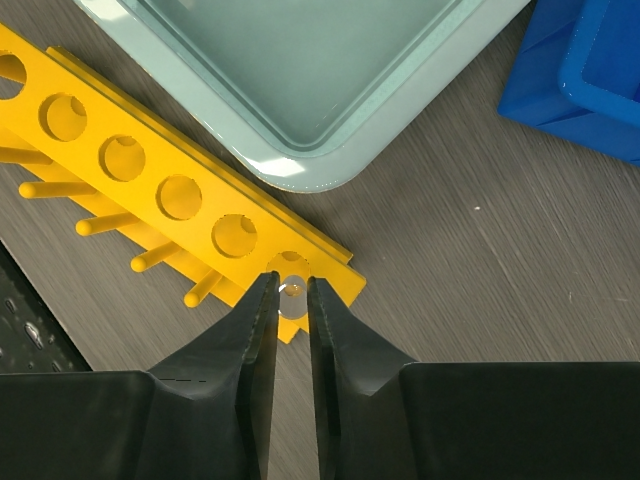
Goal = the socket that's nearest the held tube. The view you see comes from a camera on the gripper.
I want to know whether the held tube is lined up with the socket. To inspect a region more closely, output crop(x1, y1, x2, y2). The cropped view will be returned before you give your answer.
crop(250, 210, 370, 330)
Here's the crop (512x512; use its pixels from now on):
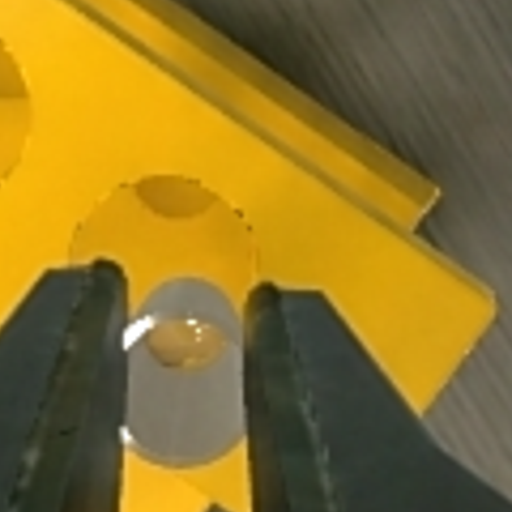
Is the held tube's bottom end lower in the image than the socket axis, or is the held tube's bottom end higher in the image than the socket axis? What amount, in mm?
5.6 mm lower
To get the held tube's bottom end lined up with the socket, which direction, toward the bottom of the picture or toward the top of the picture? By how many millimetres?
5.6 mm up
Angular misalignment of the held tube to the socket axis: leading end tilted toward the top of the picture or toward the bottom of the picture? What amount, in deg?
10° down
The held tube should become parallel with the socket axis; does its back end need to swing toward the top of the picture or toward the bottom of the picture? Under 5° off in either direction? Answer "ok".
Down
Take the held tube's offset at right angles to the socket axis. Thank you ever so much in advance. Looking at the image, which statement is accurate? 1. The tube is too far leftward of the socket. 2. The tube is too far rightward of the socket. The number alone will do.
2
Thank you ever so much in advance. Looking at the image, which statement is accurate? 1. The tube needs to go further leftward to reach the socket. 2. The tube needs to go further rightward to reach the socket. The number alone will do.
1
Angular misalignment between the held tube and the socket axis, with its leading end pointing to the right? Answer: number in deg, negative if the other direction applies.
-1
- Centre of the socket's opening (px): [164, 271]
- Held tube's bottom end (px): [187, 325]
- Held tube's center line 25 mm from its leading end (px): [186, 340]
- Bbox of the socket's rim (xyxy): [69, 178, 258, 362]
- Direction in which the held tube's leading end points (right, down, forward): [-0.05, 0.04, 1.00]
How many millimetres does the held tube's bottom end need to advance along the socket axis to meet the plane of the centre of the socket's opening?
Can't tell exactly when looking along the axis: roughly 0 to 12 mm. A side view would help.
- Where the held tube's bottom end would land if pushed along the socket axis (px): [188, 318]
